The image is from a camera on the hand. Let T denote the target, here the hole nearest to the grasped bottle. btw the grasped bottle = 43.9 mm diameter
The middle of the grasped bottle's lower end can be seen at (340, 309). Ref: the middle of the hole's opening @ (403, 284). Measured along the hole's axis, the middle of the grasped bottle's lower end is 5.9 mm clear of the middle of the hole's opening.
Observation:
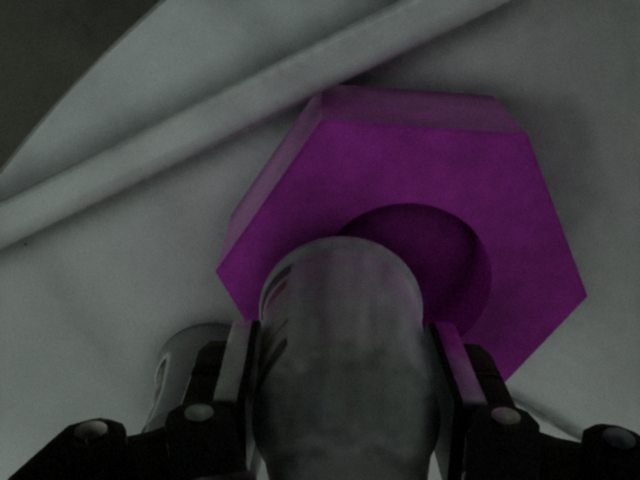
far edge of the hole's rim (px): (411, 358)
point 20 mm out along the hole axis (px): (411, 322)
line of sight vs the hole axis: 29.1°

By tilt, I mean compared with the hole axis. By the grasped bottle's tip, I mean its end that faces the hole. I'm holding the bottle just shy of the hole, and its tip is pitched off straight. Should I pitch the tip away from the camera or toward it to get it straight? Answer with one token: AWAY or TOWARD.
TOWARD

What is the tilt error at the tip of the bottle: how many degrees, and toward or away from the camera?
1.7° away from the camera
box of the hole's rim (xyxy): [315, 203, 491, 358]
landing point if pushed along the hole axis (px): (340, 298)
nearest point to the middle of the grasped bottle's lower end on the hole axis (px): (405, 295)
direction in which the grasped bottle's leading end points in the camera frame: [0.00, -0.39, 0.92]

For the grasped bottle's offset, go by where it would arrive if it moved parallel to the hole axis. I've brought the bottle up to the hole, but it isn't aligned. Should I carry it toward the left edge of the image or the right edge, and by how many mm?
The right edge, 17.8 mm

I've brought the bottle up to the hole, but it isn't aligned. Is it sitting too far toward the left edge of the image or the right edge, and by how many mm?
The left edge, 17.8 mm

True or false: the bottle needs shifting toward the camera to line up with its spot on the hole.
True

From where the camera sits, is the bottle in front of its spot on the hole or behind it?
behind
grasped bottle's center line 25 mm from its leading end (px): (343, 359)
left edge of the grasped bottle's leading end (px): (260, 319)
